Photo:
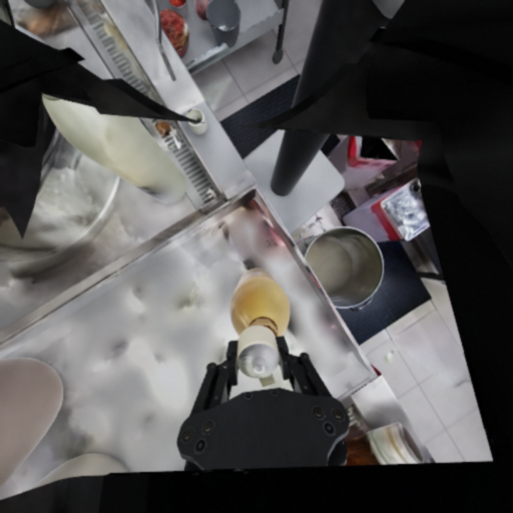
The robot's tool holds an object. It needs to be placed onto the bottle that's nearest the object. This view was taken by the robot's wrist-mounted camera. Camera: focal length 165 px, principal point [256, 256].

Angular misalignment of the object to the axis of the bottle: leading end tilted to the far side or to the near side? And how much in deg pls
Near side, 11 degrees
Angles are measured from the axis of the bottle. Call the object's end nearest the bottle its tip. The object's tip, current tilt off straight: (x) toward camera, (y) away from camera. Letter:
x
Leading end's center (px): [257, 341]
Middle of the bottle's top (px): [263, 338]
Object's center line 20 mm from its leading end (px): [258, 357]
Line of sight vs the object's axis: 39 degrees
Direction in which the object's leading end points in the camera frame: [-0.05, -0.21, 0.98]
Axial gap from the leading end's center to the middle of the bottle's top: 5 mm
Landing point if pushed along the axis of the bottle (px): [256, 338]
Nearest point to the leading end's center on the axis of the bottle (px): [263, 340]
